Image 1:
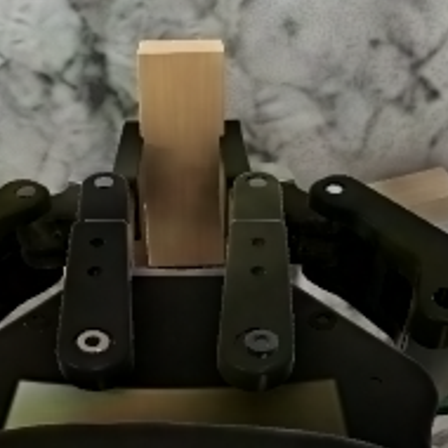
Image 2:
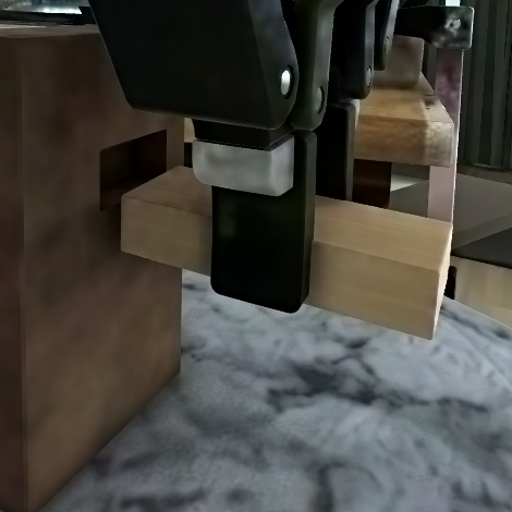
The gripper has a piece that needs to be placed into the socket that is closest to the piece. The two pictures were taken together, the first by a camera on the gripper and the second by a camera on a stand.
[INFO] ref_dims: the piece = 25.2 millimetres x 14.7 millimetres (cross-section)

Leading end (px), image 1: [186, 254]
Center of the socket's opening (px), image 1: [184, 282]
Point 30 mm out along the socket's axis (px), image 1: [187, 212]
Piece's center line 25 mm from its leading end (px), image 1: [184, 193]
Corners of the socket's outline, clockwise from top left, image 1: [147, 266], [221, 269], [223, 298], [143, 296]
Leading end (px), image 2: [151, 205]
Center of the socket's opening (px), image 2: [135, 167]
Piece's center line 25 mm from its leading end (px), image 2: [235, 225]
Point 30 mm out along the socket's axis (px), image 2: [232, 187]
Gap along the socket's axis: 6 mm
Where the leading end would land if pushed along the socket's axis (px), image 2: [134, 201]
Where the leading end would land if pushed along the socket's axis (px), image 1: [185, 265]

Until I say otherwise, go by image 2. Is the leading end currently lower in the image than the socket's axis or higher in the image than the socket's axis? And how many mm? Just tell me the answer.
9 mm lower

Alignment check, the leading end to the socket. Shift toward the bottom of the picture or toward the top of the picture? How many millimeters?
9 mm up

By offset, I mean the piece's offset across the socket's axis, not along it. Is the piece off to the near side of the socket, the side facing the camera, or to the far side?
far

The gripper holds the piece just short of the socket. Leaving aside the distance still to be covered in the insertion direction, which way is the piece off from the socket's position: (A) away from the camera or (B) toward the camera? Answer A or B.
A

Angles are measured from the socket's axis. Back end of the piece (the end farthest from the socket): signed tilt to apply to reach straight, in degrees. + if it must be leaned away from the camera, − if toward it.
-4°

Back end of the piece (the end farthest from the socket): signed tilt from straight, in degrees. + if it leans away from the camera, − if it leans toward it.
4°

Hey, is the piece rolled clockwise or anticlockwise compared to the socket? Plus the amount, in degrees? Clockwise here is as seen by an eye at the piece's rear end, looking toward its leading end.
1° anticlockwise

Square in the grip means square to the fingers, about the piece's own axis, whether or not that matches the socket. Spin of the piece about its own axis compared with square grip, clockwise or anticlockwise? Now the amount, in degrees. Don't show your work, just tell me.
1° anticlockwise

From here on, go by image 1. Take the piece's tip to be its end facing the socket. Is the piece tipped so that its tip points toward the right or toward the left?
Its tip points toward the right.

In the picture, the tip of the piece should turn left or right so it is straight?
left
